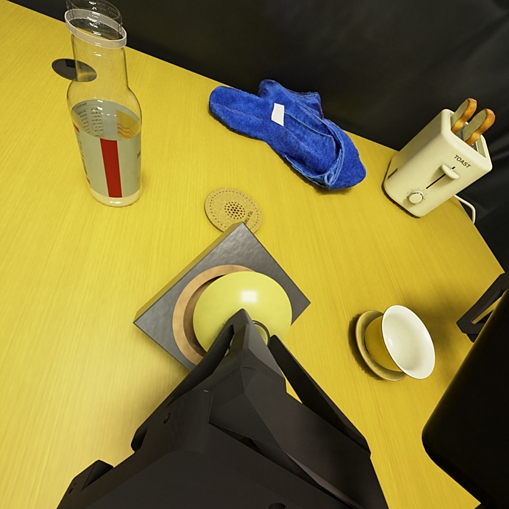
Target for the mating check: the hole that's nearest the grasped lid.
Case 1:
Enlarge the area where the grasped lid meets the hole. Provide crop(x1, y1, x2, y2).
crop(130, 240, 300, 410)
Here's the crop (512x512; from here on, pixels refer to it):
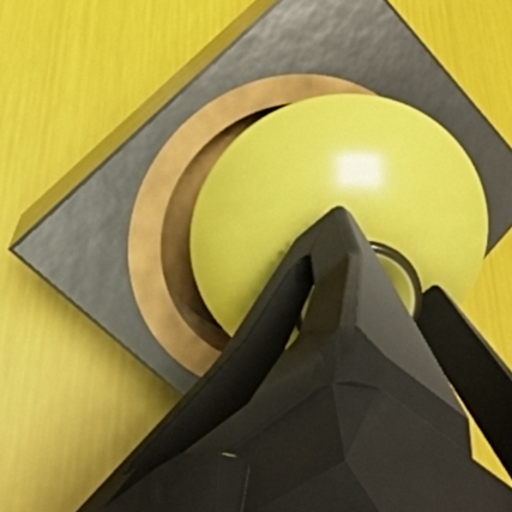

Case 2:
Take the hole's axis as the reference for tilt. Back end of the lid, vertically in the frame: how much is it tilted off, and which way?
8°, down

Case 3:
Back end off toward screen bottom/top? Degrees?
Toward screen bottom, 8°

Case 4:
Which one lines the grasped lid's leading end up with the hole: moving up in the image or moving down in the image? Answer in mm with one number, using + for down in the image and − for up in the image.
7.9

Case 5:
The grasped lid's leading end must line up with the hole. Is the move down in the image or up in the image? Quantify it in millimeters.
7.9 mm down

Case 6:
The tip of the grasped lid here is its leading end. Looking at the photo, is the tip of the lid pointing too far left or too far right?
It's pointing too far right.
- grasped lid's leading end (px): (342, 236)
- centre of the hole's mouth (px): (297, 234)
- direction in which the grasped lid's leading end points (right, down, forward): [-0.15, -0.19, 0.97]
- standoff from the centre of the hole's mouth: 29.7 mm
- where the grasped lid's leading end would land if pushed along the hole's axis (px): (311, 206)
